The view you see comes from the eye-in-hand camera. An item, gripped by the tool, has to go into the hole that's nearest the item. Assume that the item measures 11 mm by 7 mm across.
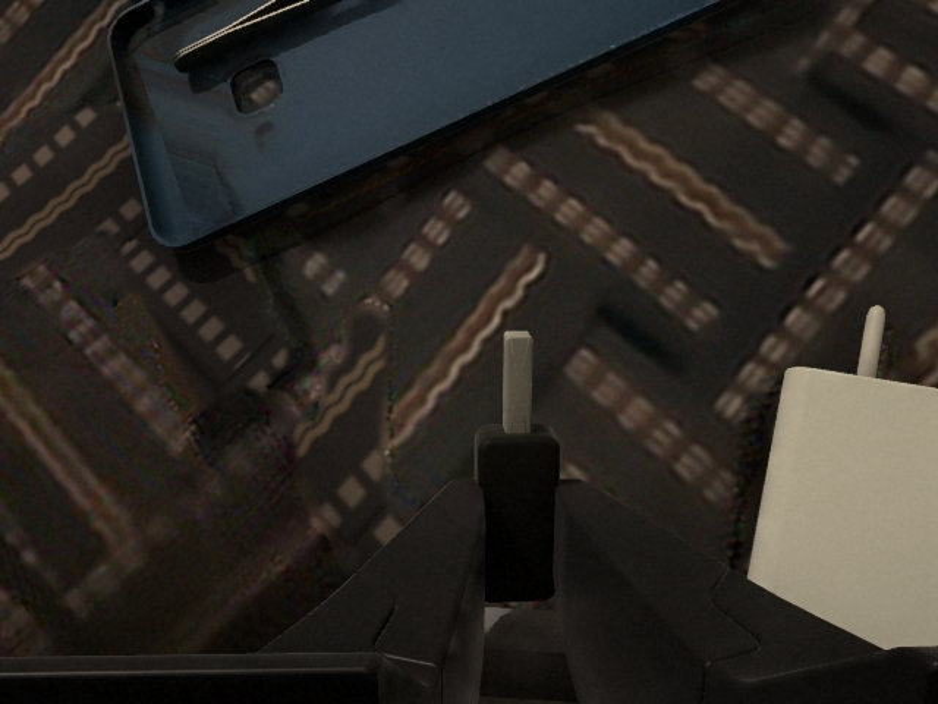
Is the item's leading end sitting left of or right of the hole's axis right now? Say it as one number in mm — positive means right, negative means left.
-2
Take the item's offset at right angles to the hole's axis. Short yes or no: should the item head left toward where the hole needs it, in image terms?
No
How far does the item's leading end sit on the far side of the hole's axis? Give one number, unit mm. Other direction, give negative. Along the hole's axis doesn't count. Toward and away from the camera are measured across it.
+10
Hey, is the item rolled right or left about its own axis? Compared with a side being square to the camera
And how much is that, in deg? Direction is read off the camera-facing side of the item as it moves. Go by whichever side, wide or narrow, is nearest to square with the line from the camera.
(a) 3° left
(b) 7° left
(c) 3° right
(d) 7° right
d
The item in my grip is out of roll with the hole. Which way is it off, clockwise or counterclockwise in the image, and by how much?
Counterclockwise, by 8°.
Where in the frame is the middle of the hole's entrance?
x=530, y=674
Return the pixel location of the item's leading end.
x=514, y=591
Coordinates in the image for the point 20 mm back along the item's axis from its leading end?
x=516, y=457
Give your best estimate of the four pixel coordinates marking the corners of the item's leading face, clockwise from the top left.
x=474, y=580, x=548, y=577, x=556, y=604, x=477, y=606
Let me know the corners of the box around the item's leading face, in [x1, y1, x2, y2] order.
[474, 577, 556, 606]
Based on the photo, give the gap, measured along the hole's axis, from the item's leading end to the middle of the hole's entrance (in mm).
6
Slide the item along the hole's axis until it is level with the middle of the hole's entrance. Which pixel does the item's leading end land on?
x=513, y=631
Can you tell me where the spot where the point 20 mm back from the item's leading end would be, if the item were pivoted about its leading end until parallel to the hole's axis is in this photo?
x=517, y=456
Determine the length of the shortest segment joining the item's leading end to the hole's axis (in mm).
10
